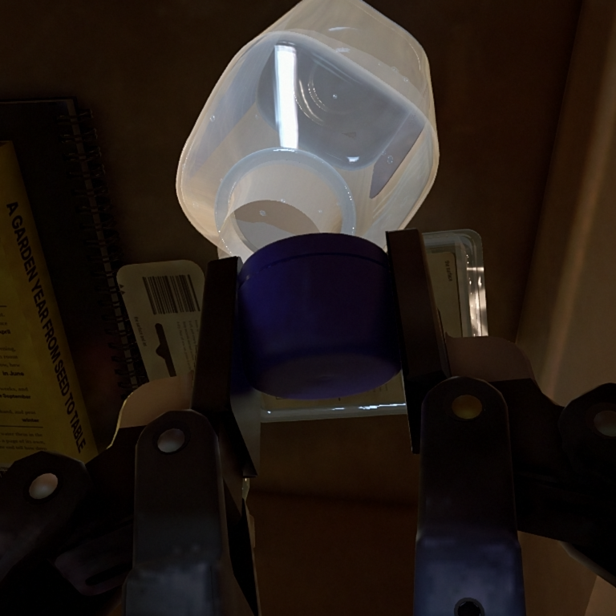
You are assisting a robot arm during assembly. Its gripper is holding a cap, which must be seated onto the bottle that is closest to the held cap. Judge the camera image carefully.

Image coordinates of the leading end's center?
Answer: (314, 270)

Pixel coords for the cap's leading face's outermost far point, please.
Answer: (286, 302)

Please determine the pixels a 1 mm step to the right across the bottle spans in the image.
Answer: 4.8

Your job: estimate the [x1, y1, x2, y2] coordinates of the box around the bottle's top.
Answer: [216, 201, 324, 299]

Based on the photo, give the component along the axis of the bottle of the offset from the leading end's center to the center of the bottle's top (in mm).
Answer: 11

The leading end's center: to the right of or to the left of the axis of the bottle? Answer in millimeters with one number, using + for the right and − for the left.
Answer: 10

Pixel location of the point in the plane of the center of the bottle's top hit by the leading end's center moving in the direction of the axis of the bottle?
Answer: (321, 246)

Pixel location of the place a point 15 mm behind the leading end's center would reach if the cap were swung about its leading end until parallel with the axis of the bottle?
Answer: (304, 308)

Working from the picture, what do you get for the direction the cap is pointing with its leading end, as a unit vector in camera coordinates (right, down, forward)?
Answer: [-0.08, -0.91, 0.42]

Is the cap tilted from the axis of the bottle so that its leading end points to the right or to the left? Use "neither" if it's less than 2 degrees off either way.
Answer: Left

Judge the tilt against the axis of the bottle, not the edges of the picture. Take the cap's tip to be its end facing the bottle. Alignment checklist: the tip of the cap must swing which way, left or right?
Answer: right

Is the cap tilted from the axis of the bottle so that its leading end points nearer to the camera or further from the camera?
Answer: Nearer

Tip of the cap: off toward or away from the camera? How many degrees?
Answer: Toward, 32°

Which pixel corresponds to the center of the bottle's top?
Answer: (270, 252)

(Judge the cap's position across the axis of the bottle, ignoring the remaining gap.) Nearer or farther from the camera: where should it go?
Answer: farther

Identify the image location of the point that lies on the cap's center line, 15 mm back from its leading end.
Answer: (321, 343)
